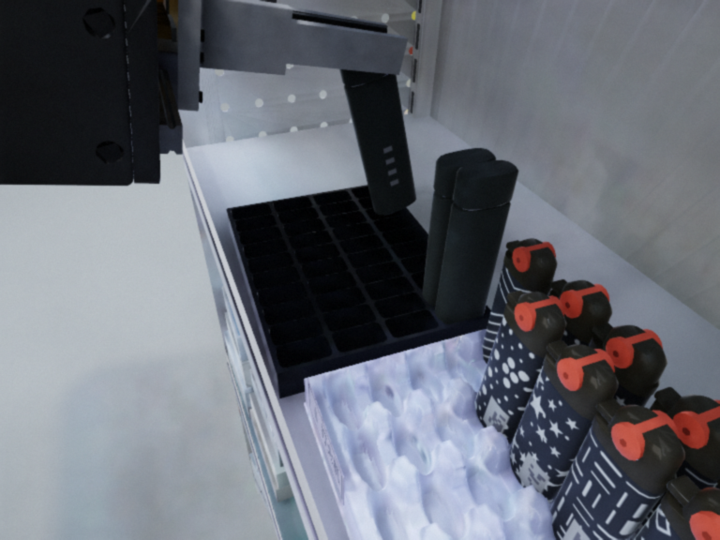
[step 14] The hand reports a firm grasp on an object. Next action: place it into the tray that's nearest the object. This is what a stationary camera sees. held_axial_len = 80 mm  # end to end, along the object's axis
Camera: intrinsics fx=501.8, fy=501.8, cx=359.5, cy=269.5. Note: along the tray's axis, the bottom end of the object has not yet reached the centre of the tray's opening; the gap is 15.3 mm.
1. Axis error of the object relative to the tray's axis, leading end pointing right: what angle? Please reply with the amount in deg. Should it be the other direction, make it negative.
12

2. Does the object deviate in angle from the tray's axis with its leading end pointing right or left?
right

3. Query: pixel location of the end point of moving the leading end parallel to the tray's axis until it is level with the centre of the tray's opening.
(393,230)

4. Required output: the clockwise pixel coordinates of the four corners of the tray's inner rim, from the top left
(349,189), (383,183), (462,281), (420,291)

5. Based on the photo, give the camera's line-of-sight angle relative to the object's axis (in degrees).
52°

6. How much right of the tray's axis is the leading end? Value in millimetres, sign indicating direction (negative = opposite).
-2.9

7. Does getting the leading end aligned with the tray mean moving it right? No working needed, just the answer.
yes

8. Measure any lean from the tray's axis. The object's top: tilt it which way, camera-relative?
Away from the camera.

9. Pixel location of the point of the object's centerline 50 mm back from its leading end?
(376,114)

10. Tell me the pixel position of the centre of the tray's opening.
(399,229)

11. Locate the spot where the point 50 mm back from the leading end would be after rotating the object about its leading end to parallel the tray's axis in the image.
(402,106)

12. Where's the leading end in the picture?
(395,205)
